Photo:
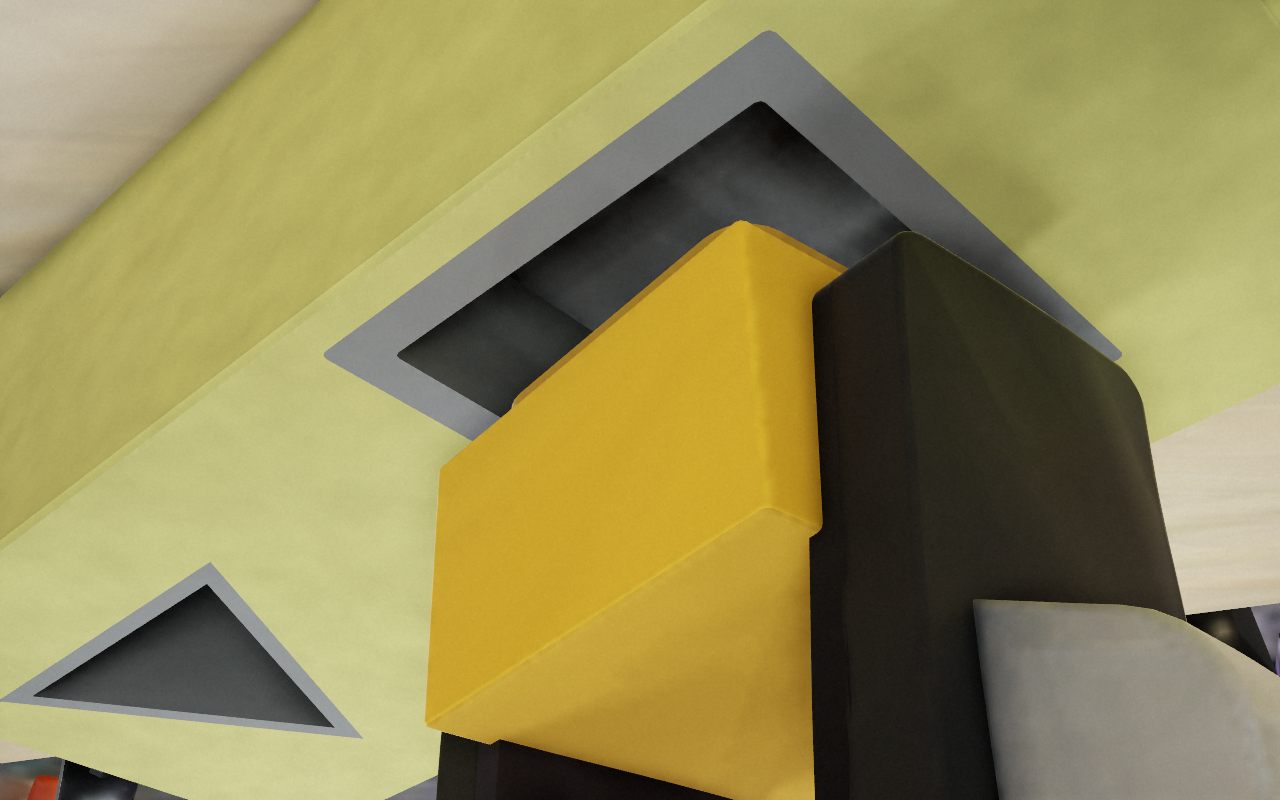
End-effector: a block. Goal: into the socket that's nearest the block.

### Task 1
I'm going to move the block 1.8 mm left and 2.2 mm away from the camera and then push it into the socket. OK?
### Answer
No. That move goes the wrong way. Tilt the block's rear end 2.1 degrees towards the camera, pivoting on its leading end. Roll it 8.9 degrees clockwise, as seen from its rear end. Move the block 1.8 mm left and 2.2 mm towards the camera. Then push it straight in.
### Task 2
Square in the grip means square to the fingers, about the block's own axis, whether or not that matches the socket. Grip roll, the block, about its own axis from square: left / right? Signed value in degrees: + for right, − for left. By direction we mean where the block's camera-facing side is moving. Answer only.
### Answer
0.3
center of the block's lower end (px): (755, 386)
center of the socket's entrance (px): (727, 355)
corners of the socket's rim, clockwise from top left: (394, 355), (760, 98), (1054, 355), (704, 536)
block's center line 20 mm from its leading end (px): (779, 644)
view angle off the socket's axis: 50.4 degrees
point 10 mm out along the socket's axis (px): (737, 472)
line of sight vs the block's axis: 53.8 degrees
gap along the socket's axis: 1.2 mm
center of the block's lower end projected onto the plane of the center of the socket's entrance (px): (754, 373)
